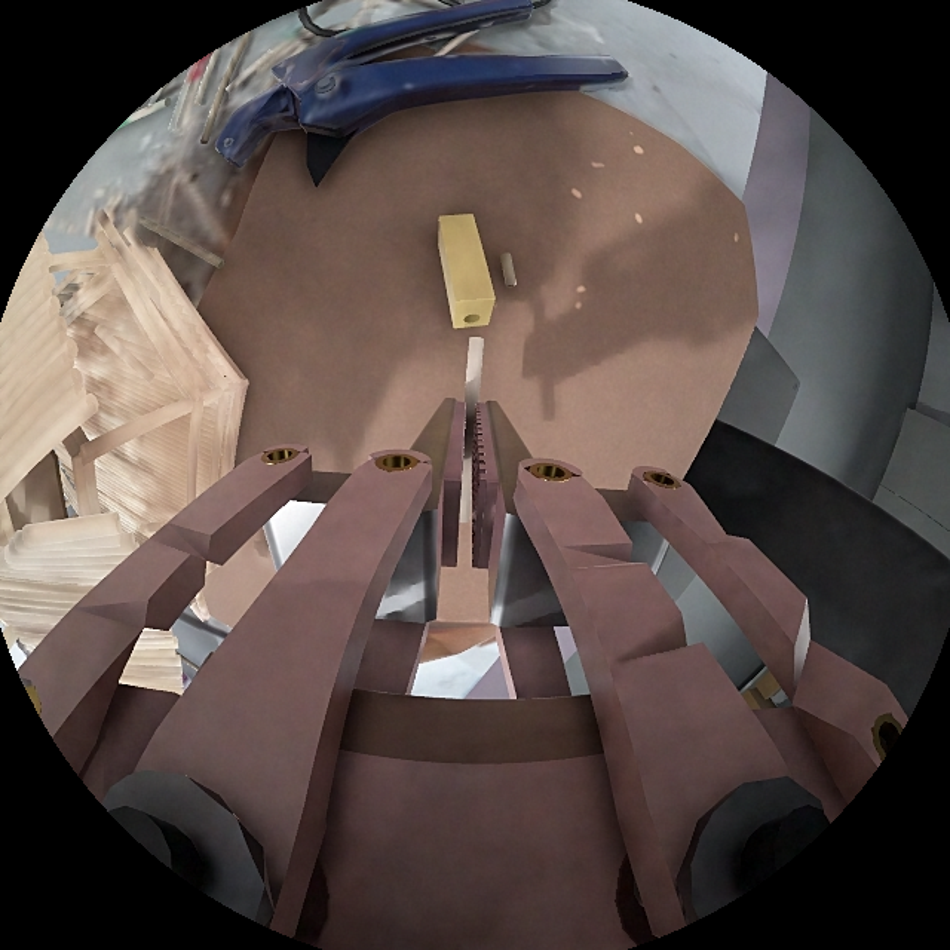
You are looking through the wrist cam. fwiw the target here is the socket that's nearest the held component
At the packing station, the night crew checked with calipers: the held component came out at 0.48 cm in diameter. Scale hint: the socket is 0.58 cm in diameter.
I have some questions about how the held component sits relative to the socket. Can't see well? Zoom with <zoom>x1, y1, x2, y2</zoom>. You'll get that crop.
<zoom>390, 280, 540, 430</zoom>
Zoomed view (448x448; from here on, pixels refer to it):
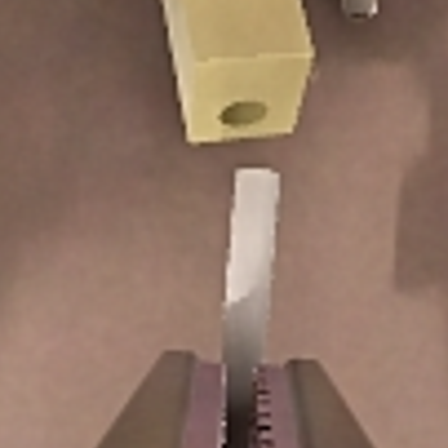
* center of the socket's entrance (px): [243, 113]
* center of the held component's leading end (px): [257, 174]
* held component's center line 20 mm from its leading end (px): [243, 347]
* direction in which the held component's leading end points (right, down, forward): [0.08, -0.99, -0.14]
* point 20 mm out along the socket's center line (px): [274, 268]
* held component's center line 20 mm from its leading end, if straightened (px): [290, 338]
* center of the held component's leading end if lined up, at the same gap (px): [255, 173]
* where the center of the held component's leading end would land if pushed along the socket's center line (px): [245, 114]
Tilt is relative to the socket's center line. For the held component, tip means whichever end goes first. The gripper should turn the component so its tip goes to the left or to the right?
So the tip goes to the left.
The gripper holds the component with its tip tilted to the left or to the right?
The tip is tilted to the right.
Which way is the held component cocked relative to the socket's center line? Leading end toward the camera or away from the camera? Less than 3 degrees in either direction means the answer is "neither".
toward
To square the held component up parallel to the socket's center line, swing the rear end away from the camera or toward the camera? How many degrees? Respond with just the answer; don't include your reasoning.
11 degrees toward
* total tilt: 19 degrees
